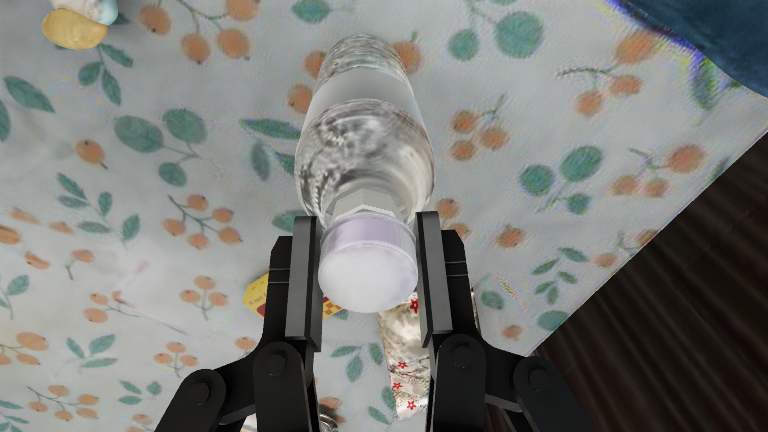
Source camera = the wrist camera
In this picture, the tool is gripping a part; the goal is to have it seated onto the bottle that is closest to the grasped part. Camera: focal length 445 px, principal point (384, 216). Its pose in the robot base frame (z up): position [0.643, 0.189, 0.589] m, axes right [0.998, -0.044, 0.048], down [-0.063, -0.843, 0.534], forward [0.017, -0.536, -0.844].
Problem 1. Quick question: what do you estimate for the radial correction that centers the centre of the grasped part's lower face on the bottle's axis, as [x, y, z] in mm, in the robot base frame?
[-0.4, 0.0, 0.0]

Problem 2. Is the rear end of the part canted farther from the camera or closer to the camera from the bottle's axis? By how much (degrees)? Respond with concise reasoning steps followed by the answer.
If it were straight, the part would be seen about 37° from end-on
It's seen about 42° from end-on
Its rear end leans 42 - 37 = 5° farther from the camera, so its leading end points closer to the camera
Answer: Farther, 5°

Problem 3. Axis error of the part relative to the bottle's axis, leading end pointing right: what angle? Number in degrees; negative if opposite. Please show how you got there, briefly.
Leading end at (368, 250)
10 mm back along its center line: (368, 272)
If it were straight, that would be at (369, 270)
The difference has a component of 0.6 px left
At about 3.31 px/mm, that's 0.6 / 3.31 = 0.2 mm
Its rear end leans asin(0.2 / 10) = 1° that way, so its leading end points right
Answer: 1

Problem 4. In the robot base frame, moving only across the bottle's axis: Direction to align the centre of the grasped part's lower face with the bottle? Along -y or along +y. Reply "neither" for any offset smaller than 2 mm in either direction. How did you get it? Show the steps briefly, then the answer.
Move right ≈ -0.4 mm, along [1.00, -0.04, 0.00]
Move farther from the camera ≈ 0.0 mm, along [-0.04, -1.00, 0.00]
y: -0.4 × -0.04 + 0.0 × -1.0 = 0.0 mm
Answer: neither

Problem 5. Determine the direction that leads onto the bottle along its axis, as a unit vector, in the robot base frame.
[0.00, 0.00, -1.00]

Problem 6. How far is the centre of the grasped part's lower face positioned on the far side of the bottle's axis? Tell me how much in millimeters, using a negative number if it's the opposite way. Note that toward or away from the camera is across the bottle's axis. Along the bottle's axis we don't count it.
0.0
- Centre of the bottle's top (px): (367, 237)
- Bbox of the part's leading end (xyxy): [319, 211, 417, 284]
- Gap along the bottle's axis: 7.1 mm
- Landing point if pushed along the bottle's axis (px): (368, 237)
